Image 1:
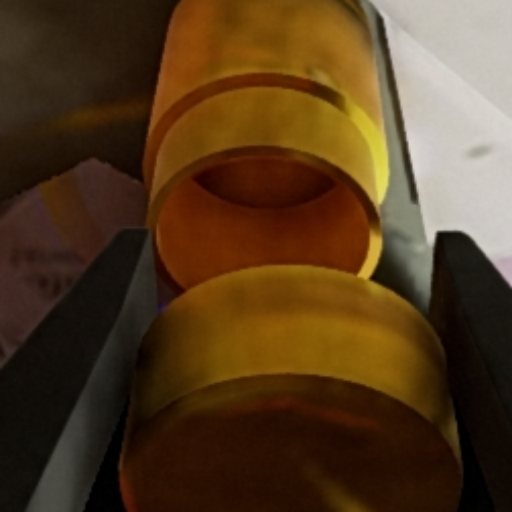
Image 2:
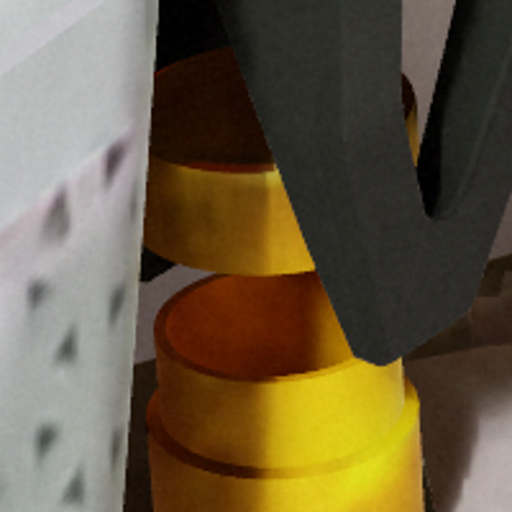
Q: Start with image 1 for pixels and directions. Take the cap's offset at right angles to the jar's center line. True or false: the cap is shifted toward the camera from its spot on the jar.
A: False

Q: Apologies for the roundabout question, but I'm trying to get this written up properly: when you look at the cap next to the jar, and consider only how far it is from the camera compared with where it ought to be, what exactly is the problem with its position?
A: It's too far from the camera

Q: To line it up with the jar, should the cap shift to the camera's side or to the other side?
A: the camera's side

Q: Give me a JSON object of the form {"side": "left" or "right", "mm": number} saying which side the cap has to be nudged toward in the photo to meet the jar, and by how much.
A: {"side": "left", "mm": 2.9}

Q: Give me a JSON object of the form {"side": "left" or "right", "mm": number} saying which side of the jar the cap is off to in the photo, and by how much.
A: {"side": "right", "mm": 2.9}
